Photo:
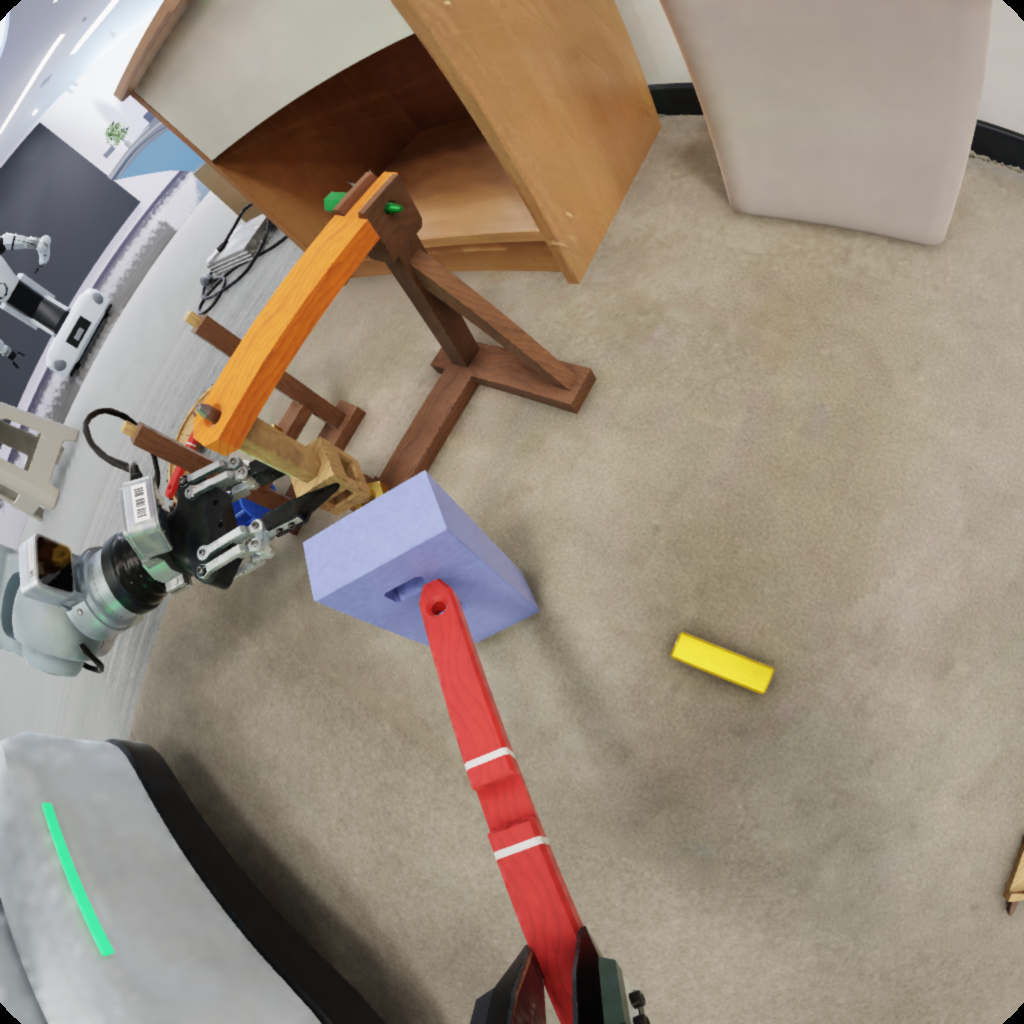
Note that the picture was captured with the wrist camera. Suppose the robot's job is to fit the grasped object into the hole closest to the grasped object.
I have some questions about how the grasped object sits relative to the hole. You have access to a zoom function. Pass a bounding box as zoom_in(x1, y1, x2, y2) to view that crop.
zoom_in(320, 540, 480, 700)
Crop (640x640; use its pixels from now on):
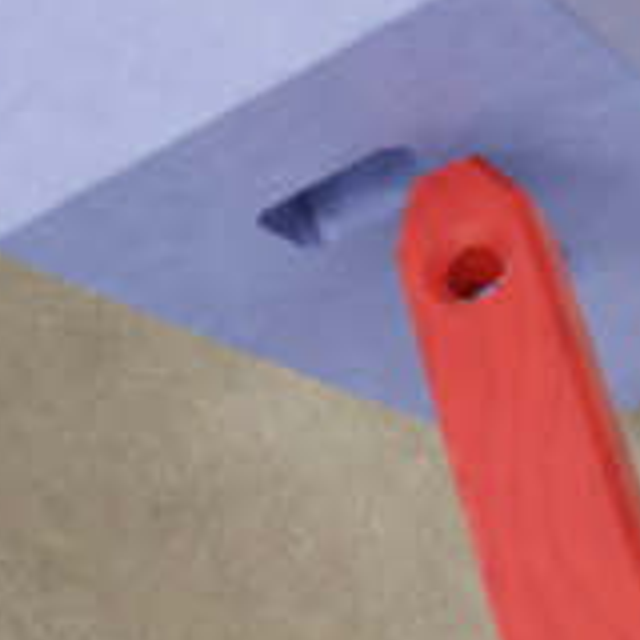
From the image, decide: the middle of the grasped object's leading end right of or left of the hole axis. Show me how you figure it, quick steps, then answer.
Leading end at (458, 186), hole at (352, 198)
Gap along the axis ≈ 4.0 mm
Pushed straight in, it lands at (448, 159)
Its miss has a component of 104.0 px right
Scale that way ≈ 7.9 px/mm
Offset = 104.0 / 7.9 = 13.2 mm
Answer: Right
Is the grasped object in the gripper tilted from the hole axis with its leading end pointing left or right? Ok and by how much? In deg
Right, 3°
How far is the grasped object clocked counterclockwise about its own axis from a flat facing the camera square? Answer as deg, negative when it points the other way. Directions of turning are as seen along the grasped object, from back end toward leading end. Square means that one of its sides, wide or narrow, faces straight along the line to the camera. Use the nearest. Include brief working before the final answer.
Across its leading end, its midline runs from (421, 203) to (495, 169)
Square to the camera, that would run from (418, 197) to (498, 175)
So it's rolled about 14° counterclockwise
Answer: 14
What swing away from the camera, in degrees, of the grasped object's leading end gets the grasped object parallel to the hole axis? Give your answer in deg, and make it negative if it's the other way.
-16
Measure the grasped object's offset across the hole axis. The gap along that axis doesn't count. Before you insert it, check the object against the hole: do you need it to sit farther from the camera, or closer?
Farther
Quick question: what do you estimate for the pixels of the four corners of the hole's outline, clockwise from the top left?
(248, 219), (395, 140), (454, 178), (312, 251)
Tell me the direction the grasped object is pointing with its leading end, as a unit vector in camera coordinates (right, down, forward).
[-0.32, -0.61, 0.72]
